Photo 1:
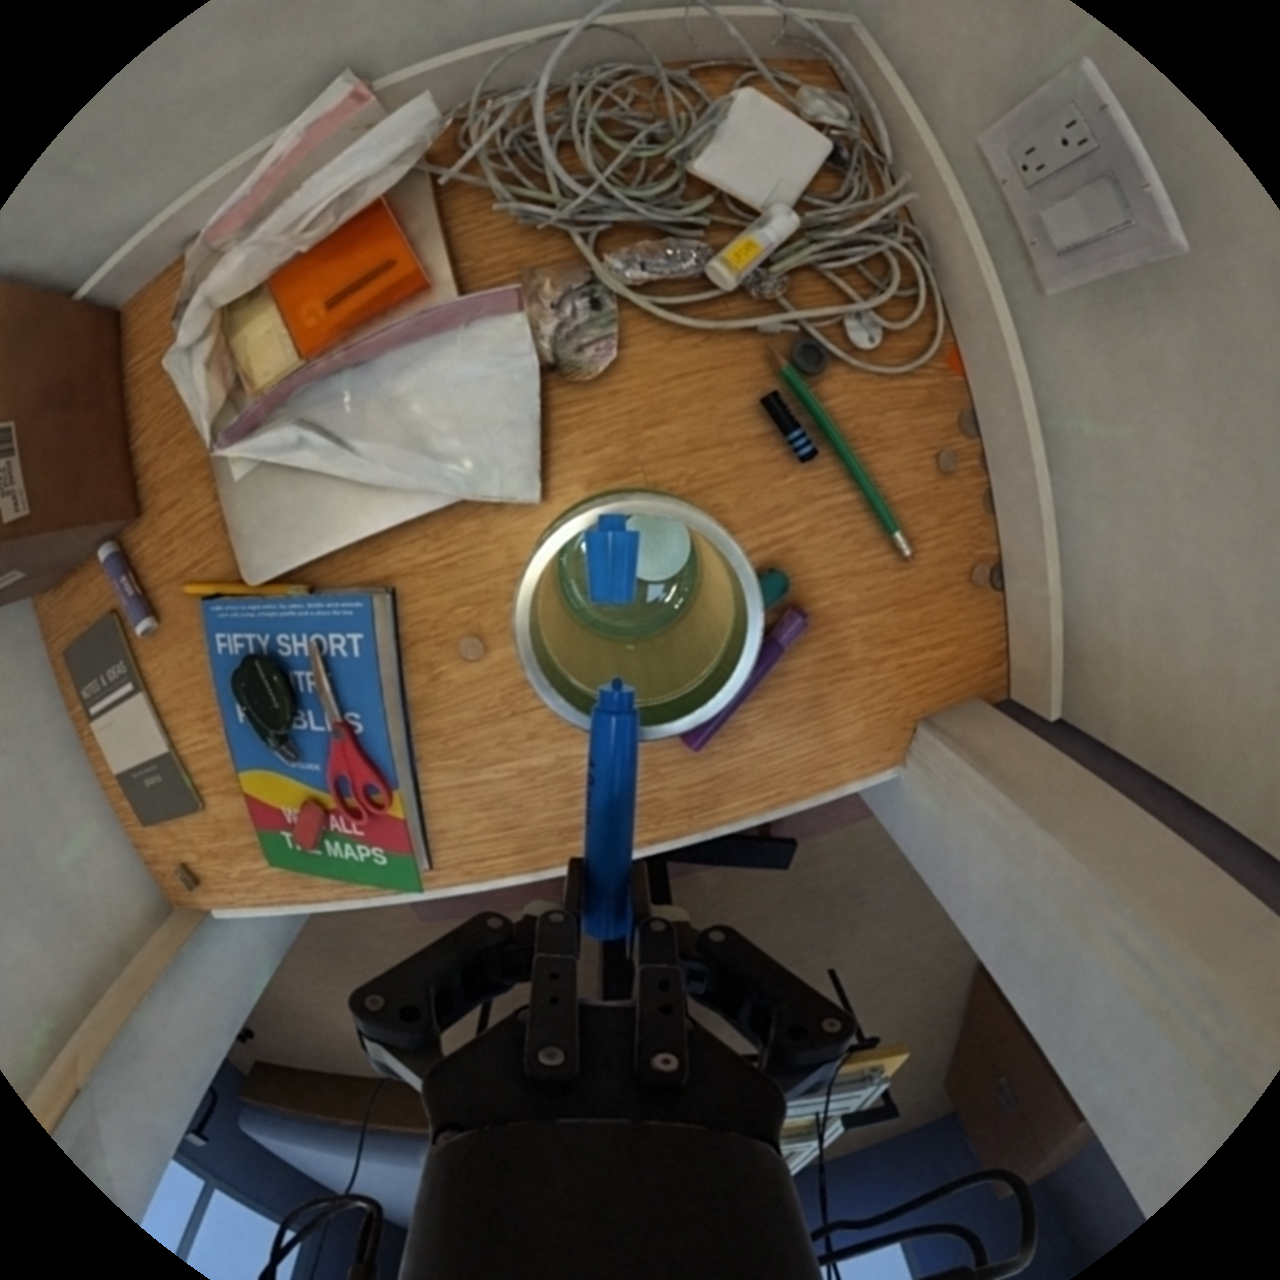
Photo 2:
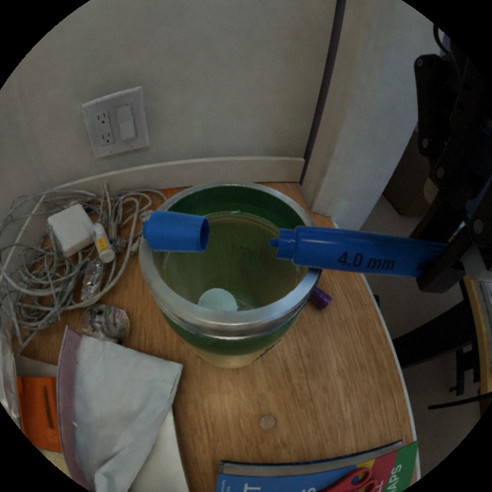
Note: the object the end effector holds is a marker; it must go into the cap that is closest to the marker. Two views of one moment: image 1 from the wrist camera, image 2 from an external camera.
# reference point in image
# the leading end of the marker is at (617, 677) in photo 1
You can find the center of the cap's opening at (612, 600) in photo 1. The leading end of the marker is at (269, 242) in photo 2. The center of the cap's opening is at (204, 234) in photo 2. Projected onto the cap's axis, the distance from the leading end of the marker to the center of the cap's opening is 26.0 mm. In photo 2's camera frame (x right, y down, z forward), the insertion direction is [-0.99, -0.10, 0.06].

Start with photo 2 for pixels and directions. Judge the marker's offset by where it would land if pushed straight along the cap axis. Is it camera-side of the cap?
No.
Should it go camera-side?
Yes.
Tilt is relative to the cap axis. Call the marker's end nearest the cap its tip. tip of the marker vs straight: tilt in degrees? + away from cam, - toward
+5°
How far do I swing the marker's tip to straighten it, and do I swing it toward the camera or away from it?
5°, toward the camera
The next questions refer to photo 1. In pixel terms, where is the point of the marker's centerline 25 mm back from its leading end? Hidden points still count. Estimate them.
(613, 748)
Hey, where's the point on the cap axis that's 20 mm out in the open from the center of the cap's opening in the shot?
(612, 661)
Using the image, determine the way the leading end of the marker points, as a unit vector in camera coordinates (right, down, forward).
[0.06, -0.99, -0.12]
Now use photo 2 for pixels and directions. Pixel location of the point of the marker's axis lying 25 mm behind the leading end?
(328, 248)
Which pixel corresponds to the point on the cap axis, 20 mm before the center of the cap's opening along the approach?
(254, 239)
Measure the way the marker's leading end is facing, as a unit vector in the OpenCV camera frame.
[-0.98, -0.10, 0.15]
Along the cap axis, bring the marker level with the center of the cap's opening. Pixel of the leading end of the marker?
(206, 236)
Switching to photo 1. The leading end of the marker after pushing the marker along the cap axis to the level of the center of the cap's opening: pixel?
(617, 599)
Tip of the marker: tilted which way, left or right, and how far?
4° to the right
